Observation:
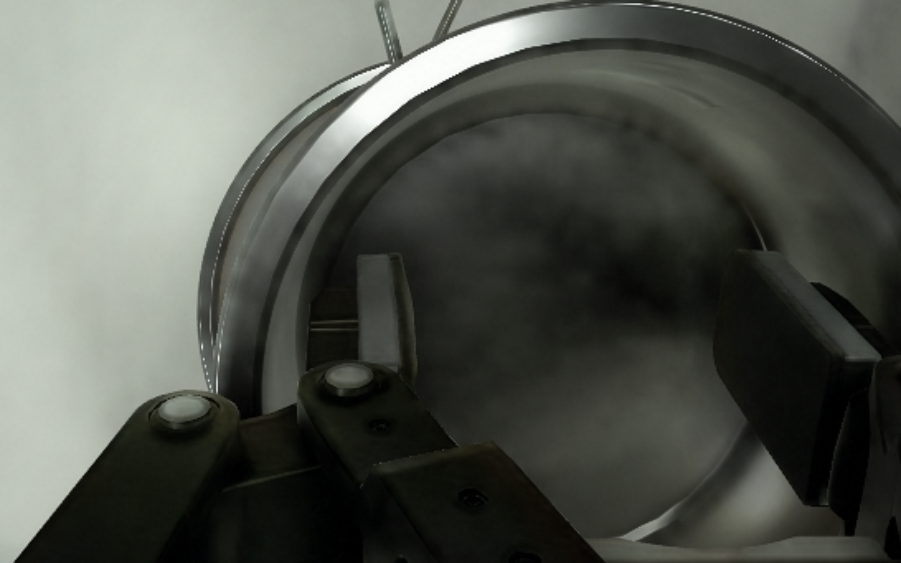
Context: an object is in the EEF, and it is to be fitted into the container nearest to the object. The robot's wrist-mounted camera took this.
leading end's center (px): [542, 332]
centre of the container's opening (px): [460, 316]
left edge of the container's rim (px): [214, 316]
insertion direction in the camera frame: [0.03, -0.03, 1.00]
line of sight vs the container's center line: 7 deg
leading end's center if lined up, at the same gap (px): [463, 323]
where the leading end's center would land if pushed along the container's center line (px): [535, 325]

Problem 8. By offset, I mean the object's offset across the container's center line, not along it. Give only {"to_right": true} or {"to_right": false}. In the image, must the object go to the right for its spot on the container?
{"to_right": false}

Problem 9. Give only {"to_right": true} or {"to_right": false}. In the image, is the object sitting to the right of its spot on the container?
{"to_right": true}

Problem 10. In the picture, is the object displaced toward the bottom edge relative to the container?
Yes

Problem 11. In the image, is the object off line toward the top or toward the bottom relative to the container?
Toward the bottom

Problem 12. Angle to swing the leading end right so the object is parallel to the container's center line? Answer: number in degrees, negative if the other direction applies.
3

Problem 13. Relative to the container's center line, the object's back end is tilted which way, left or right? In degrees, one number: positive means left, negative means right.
-3

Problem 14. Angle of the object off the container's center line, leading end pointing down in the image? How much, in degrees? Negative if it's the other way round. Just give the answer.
-3

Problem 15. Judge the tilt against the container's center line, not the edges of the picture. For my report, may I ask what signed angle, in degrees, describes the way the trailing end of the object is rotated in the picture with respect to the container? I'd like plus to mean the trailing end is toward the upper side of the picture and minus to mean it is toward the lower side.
-3°
